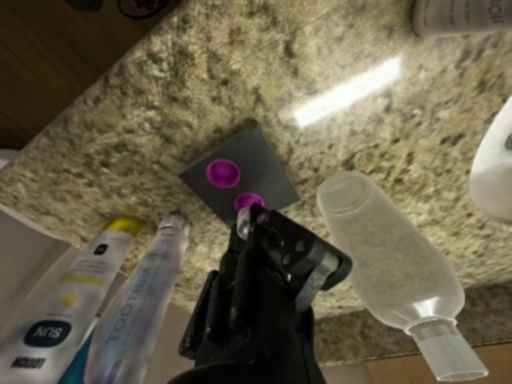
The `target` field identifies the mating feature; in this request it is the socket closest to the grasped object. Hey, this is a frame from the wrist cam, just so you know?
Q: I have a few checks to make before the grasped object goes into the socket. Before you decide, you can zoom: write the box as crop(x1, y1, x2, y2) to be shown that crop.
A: crop(200, 160, 300, 260)
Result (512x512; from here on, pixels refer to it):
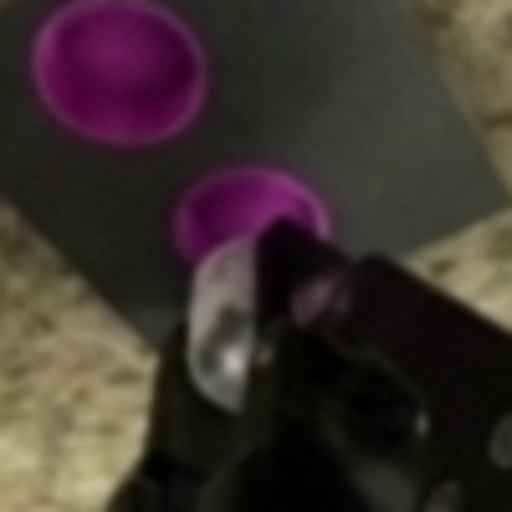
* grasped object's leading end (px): [262, 292]
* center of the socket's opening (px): [249, 231]
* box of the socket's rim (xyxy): [179, 174, 319, 283]
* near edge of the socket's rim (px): [252, 174]
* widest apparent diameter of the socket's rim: 141 px
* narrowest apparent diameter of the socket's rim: 108 px
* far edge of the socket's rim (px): [246, 283]
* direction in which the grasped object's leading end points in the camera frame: [-0.04, -0.50, 0.86]
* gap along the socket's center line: 16 mm
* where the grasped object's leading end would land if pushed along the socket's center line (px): [265, 241]

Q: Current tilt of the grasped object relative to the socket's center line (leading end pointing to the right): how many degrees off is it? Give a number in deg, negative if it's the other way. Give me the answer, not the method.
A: -3

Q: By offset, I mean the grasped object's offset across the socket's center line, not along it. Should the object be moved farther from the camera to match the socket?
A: No
